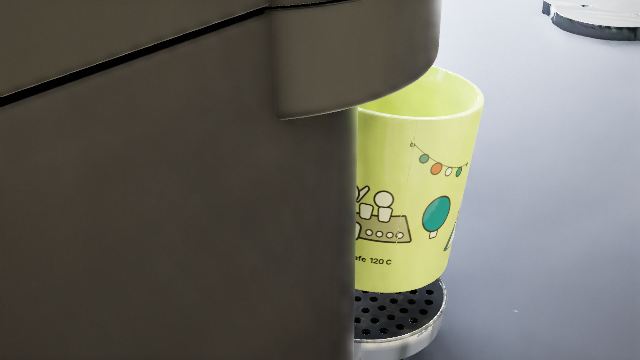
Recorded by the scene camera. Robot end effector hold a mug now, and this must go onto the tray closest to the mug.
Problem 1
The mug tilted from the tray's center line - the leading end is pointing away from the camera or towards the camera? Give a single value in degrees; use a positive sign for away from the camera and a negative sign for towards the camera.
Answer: -1
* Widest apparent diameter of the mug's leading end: 152 px
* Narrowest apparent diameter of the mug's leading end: 82 px
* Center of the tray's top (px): [362, 292]
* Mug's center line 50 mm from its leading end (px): [384, 167]
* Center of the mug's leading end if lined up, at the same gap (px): [363, 257]
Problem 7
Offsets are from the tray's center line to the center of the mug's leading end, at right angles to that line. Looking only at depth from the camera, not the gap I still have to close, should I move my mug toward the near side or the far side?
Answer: Toward the near side.
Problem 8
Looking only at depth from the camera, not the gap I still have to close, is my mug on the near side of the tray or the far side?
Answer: It's on the far side.
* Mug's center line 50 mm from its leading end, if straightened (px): [374, 167]
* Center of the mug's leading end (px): [371, 247]
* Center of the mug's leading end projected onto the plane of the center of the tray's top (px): [370, 282]
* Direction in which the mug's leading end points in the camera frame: [-0.10, 0.88, 0.46]
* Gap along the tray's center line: 0.0234 m
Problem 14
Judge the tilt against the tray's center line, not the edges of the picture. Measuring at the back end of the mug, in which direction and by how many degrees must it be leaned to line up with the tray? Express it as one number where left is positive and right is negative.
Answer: +6°
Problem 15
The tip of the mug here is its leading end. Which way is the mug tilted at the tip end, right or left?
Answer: Left
